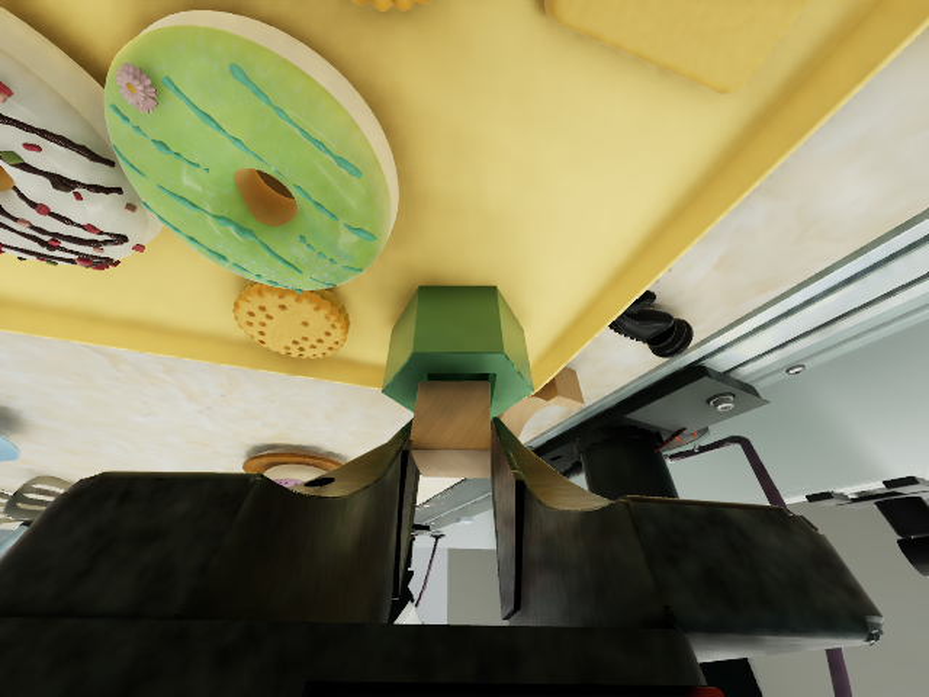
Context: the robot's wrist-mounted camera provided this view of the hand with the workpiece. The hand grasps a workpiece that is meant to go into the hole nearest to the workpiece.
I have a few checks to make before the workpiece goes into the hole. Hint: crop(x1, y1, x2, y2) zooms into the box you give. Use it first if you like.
crop(390, 350, 540, 500)
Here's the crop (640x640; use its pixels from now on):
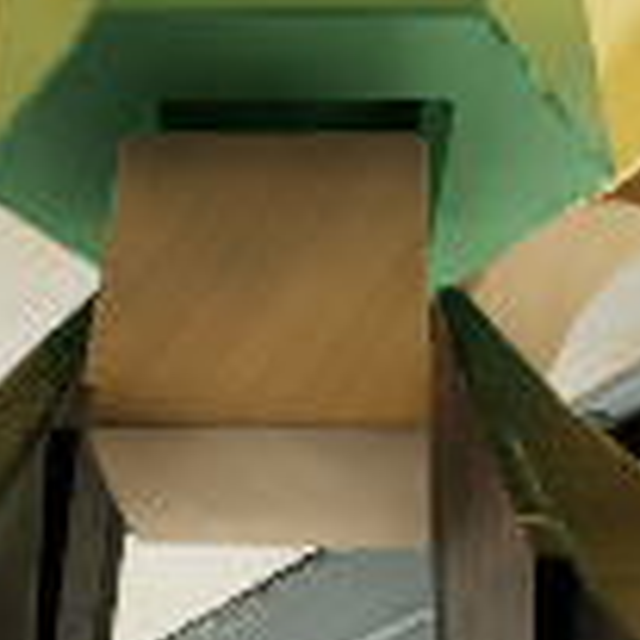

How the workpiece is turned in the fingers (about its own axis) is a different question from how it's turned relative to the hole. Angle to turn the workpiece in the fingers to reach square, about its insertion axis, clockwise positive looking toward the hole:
+5°

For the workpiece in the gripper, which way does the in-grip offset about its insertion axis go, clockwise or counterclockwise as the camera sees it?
counterclockwise

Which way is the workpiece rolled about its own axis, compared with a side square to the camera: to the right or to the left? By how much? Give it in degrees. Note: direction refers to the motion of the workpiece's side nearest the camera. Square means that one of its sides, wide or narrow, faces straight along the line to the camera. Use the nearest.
7° left

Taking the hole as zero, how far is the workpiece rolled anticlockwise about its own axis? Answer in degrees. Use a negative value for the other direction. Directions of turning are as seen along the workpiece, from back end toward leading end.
5

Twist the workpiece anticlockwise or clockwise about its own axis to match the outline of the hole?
clockwise

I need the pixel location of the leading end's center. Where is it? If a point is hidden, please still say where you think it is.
(284, 211)

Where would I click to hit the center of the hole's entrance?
(290, 183)

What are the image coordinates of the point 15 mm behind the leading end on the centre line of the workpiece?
(276, 344)

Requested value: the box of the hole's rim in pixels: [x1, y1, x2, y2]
[124, 99, 456, 253]

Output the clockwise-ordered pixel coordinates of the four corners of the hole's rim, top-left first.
(124, 101), (456, 99), (429, 251), (151, 253)

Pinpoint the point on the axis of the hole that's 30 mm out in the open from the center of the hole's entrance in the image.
(292, 469)

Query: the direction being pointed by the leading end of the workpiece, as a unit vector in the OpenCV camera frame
[0.04, -0.75, 0.65]

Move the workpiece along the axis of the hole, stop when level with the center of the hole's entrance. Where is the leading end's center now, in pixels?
(284, 185)
